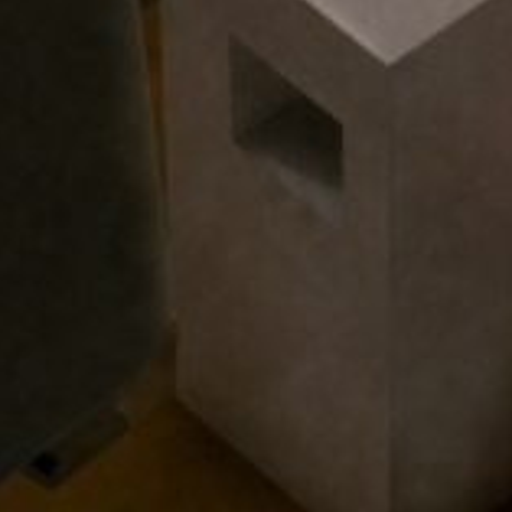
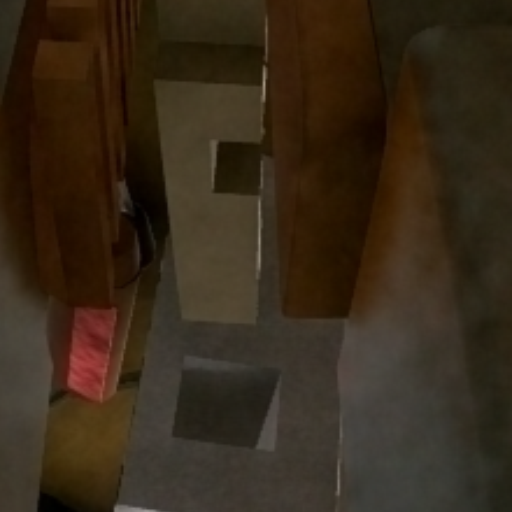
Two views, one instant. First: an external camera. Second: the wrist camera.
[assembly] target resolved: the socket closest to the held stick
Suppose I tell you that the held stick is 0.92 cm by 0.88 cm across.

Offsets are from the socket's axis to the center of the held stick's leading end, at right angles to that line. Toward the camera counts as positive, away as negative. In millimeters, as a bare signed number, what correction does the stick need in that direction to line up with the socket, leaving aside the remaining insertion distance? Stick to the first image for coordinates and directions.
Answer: 2.7
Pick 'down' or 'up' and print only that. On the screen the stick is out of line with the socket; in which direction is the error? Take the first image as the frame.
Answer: down
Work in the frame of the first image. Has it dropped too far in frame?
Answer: Yes
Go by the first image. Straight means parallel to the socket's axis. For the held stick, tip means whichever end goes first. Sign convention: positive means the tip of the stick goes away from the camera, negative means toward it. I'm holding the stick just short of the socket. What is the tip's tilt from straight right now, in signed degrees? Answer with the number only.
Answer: 11
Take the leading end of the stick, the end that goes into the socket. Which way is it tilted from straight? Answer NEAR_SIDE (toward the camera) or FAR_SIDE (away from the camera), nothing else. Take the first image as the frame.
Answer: FAR_SIDE
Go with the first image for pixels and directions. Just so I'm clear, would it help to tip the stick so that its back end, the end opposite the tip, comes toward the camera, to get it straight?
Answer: No
